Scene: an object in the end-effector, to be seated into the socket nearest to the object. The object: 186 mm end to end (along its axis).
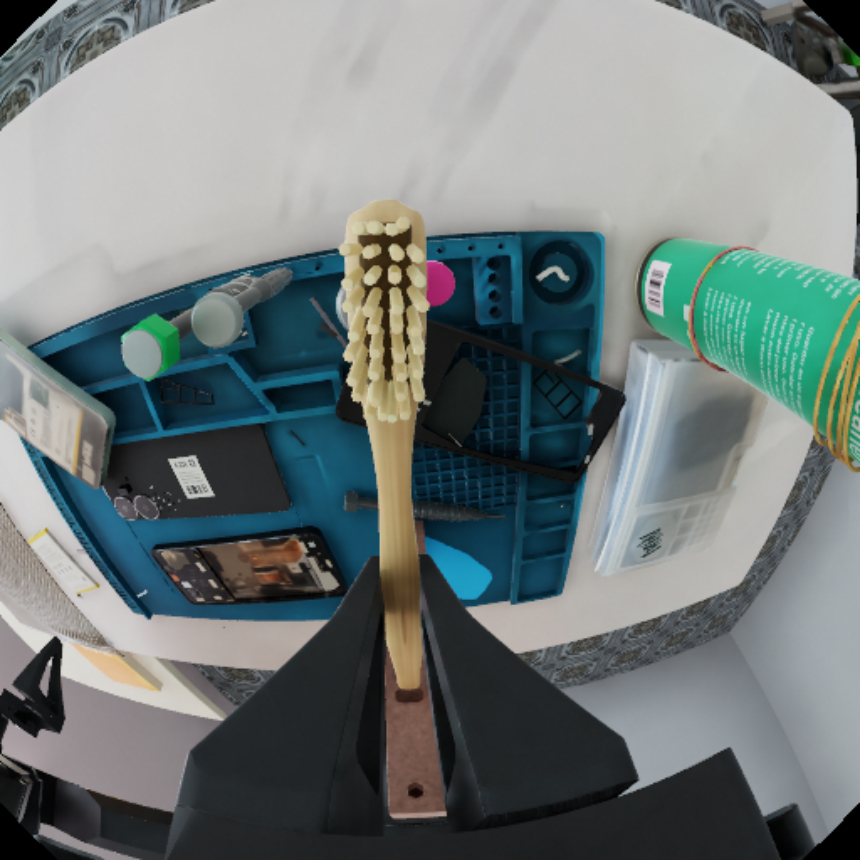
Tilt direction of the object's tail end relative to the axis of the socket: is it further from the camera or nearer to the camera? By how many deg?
Nearer, 7°
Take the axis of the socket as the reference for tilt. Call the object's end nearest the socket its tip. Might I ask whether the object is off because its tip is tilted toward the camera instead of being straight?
No
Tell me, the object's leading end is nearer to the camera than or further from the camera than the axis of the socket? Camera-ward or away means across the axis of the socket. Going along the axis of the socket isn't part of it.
Further
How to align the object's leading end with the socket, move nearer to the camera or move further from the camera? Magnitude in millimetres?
Nearer, 2.9 mm
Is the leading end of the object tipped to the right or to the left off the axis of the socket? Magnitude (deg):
0°
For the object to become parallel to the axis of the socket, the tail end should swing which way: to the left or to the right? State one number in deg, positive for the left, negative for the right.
0
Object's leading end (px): (409, 687)
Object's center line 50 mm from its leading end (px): (406, 649)
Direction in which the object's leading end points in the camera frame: [-0.02, 0.81, 0.59]
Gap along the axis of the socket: 4.1 mm
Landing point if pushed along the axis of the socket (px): (409, 690)
